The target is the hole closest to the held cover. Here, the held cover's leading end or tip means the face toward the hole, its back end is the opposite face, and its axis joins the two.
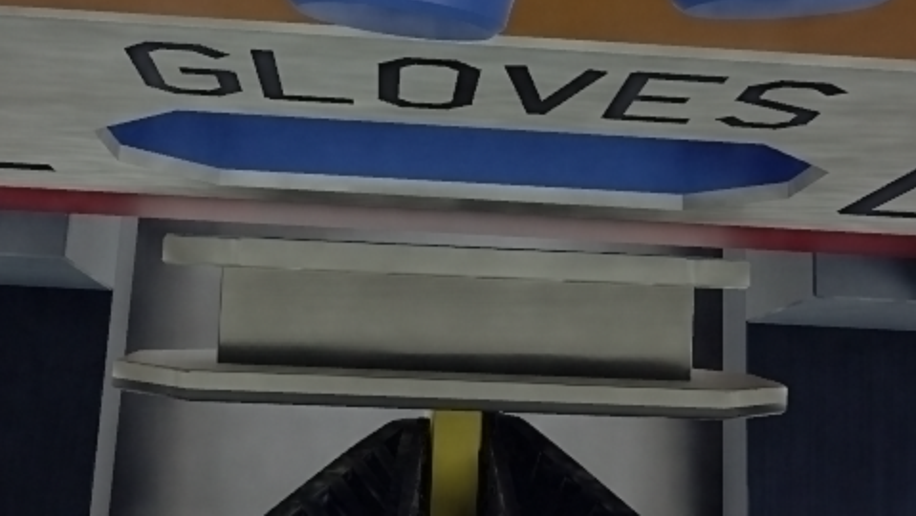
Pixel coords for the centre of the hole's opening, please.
(461, 165)

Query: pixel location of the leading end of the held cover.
(458, 248)

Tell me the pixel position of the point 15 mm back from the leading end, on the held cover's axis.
(450, 418)

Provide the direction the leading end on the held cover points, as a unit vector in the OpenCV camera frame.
[0.04, -1.00, 0.07]

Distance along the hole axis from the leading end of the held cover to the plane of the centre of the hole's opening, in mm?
5.2 mm

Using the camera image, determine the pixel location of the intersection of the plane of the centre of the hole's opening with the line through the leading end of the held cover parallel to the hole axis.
(460, 190)

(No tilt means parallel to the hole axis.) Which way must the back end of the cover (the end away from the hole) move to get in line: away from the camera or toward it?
Toward it

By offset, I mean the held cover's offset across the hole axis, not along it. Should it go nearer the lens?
Yes

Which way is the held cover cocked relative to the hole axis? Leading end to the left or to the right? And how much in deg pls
0°
